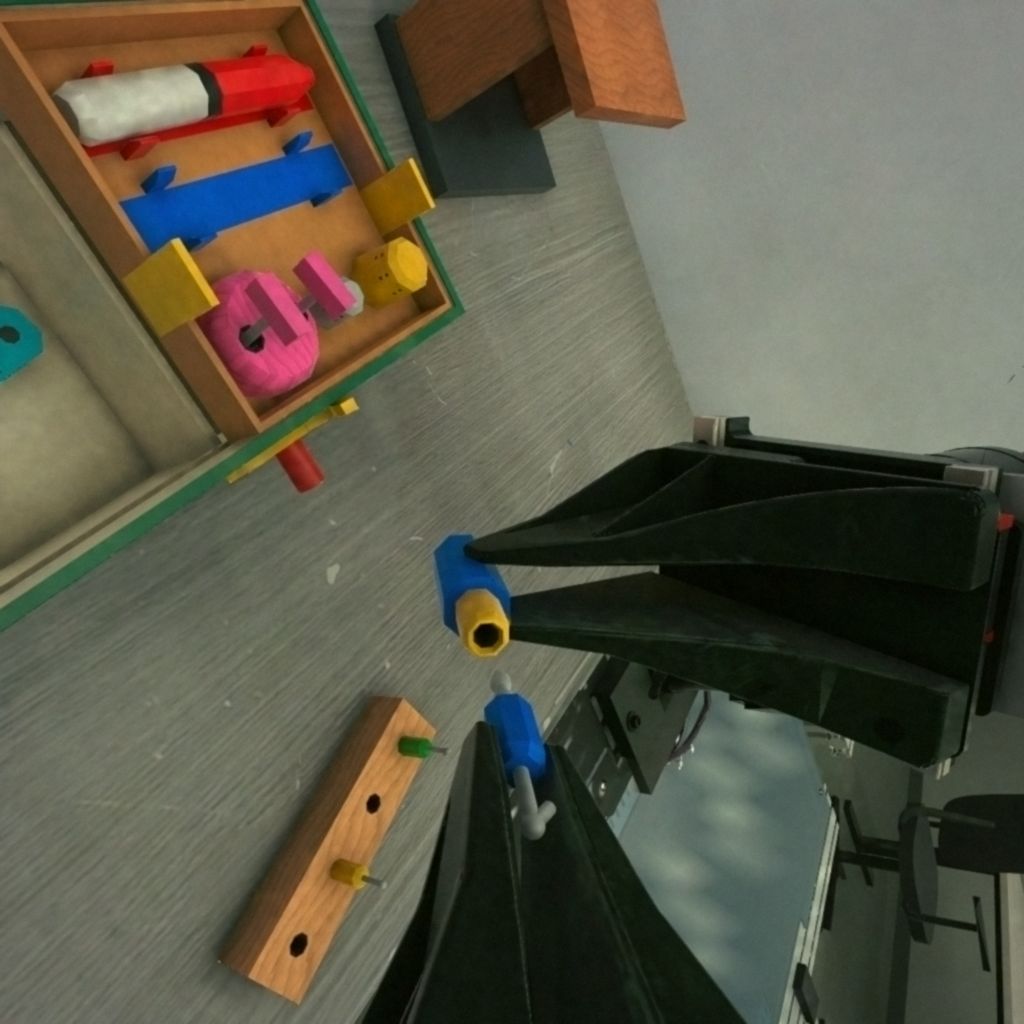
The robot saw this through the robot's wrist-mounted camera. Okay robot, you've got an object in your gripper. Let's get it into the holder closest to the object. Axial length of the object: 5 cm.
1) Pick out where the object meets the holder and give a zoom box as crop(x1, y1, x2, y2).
crop(380, 570, 590, 780)
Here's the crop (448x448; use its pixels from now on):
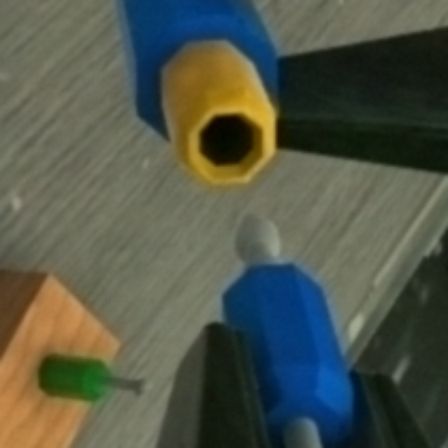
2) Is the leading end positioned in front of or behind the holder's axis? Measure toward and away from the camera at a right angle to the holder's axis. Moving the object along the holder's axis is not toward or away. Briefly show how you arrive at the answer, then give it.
Leading end at (251, 218), holder at (228, 144)
Gap along the axis ≈ 11.4 mm
Pushed straight in, it lands at (238, 168)
Its miss has a component of 25.7 px away from the viewer
Scale that way ≈ 8.41 px/mm
Offset = 25.7 / 8.41 = 3.1 mm
Final answer: behind
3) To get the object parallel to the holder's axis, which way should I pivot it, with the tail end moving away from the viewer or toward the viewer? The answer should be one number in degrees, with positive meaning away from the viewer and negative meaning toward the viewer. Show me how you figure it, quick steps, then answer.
Leading end at (251, 218)
30 mm back along its center line: (291, 393)
If it were straight, that would be at (297, 396)
The difference has a component of 4.3 px toward the viewer
At about 10.66 px/mm, that's 4.3 / 10.66 = 0.4 mm
Its tail end leans asin(0.4 / 30) = 1° that way, so its leading end points away from the viewer
Final answer: 1
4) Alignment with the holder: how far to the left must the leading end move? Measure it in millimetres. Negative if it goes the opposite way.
0.4
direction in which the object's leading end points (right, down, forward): [-0.13, -0.24, 0.96]
